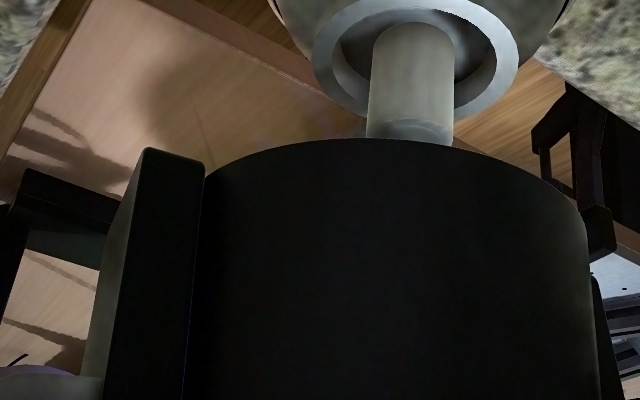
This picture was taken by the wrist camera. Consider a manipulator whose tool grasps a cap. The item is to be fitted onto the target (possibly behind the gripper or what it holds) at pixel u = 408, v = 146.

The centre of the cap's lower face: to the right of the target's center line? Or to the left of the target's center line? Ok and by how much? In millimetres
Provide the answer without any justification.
Left, 3.1 mm
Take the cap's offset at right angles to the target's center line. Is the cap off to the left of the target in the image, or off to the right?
It's off to the left.
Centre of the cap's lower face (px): (378, 245)
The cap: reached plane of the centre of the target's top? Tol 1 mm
No
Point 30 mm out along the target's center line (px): (397, 358)
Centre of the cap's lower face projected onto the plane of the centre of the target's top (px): (385, 155)
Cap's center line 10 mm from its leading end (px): (374, 317)
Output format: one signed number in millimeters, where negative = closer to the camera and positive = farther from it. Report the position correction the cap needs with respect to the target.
-2.6
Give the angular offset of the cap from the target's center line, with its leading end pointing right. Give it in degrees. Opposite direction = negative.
-0.8
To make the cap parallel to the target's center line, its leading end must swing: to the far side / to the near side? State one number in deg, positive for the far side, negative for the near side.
+0.9
